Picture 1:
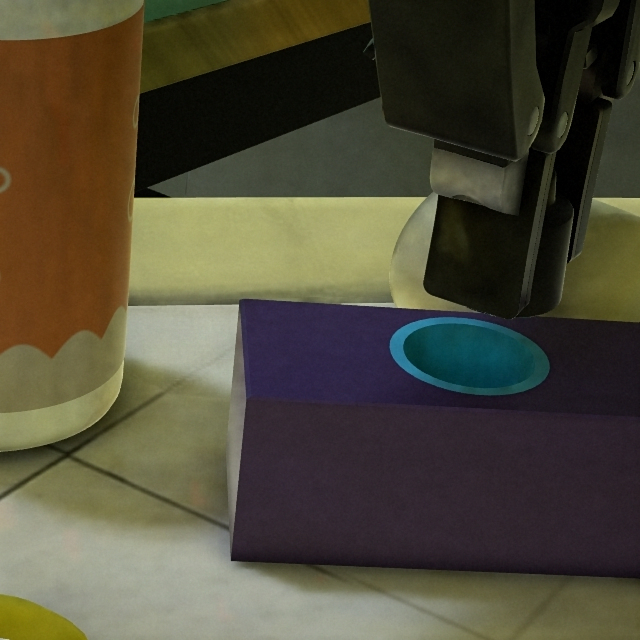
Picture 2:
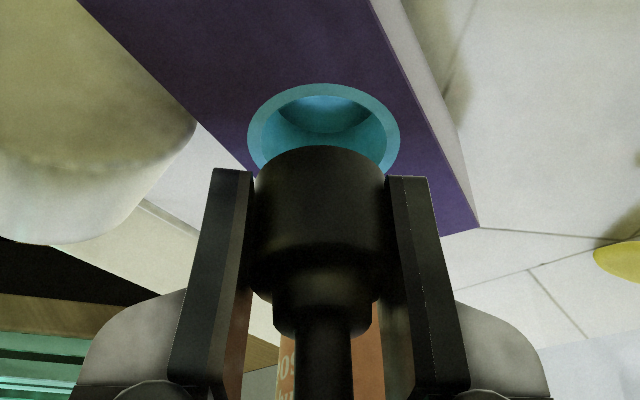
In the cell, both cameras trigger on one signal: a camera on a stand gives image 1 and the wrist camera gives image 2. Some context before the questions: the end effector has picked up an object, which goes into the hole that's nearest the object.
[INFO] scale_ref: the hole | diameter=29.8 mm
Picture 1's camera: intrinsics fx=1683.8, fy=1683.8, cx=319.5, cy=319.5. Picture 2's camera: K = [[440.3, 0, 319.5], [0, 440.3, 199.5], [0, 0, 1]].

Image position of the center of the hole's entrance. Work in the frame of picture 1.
(469,354)

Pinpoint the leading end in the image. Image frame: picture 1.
(499,289)

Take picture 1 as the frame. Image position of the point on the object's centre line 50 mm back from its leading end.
(537,70)

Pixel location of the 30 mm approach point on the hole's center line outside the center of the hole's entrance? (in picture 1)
(489,231)

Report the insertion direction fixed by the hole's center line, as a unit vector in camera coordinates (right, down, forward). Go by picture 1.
[-0.10, 0.89, 0.45]

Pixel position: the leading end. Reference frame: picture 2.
(320,190)

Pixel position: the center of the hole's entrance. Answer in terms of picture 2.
(323,146)

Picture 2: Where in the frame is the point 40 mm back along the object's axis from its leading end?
(317,398)

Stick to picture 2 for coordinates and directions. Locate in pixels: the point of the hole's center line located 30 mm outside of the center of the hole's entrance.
(318,255)

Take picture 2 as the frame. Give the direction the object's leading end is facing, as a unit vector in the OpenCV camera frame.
[0.01, -0.77, 0.63]

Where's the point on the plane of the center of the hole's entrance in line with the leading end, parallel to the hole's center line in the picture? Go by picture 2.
(322,132)

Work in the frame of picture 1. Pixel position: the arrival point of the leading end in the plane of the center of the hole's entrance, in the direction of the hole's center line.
(487,360)

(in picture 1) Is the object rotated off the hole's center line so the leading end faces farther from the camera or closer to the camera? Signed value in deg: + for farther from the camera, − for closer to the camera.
1

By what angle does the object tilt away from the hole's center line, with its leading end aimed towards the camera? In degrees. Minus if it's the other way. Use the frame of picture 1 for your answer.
-1

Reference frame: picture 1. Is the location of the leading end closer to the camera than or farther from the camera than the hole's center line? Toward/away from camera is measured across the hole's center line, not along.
Closer

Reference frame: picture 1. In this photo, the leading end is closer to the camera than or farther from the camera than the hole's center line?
Closer

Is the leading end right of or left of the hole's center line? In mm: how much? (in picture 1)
Right, 4.1 mm

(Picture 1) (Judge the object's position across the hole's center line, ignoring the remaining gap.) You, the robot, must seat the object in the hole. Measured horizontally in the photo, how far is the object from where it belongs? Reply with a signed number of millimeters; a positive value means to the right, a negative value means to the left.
+4.1 mm
